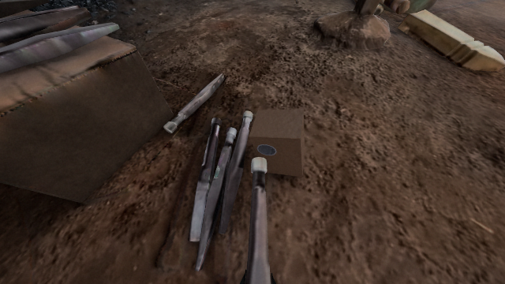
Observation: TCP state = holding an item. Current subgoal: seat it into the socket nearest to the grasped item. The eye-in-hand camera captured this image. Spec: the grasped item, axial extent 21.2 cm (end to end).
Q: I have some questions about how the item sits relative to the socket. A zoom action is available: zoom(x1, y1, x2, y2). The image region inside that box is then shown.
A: zoom(190, 120, 290, 220)
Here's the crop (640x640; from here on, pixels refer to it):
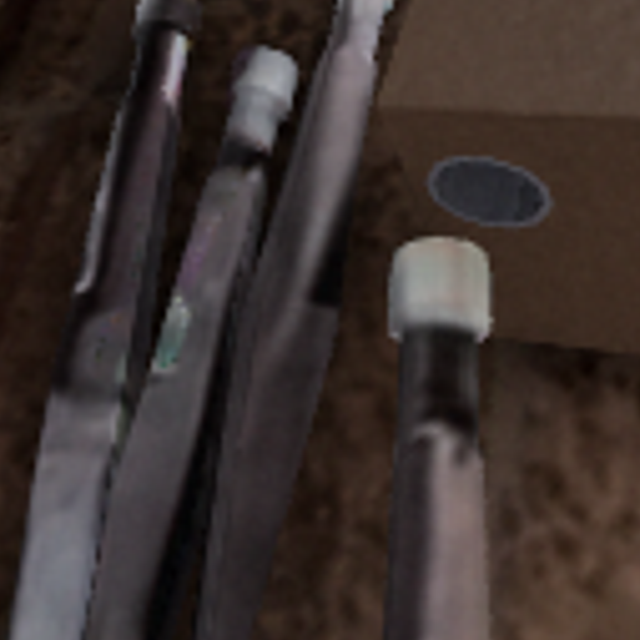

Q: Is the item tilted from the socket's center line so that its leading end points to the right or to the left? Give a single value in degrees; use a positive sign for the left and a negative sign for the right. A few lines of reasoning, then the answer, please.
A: Leading end at (440, 258)
50 mm back along its center line: (436, 499)
If it were straight, that would be at (374, 499)
The difference has a component of 60.0 px to the right
At about 5.73 px/mm, that's 60.0 / 5.73 = 10.5 mm
Its tail end leans asin(10.5 / 50) = 12° that way, so its leading end points to the left
So: 12

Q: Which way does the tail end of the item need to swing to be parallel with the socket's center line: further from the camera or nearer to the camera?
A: further

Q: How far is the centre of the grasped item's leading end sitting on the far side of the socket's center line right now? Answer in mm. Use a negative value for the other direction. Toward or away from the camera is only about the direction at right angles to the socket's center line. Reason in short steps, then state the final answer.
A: Leading end at (440, 258), socket at (488, 193)
Gap along the axis ≈ 12.4 mm
Pushed straight in, it lands at (453, 208)
Its miss has a component of 23.1 px further from the camera
Scale that way ≈ 2.49 px/mm
Offset = 23.1 / 2.49 = 9.3 mm
So: 9.3

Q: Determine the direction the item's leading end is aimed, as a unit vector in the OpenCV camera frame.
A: [0.04, -0.76, 0.65]
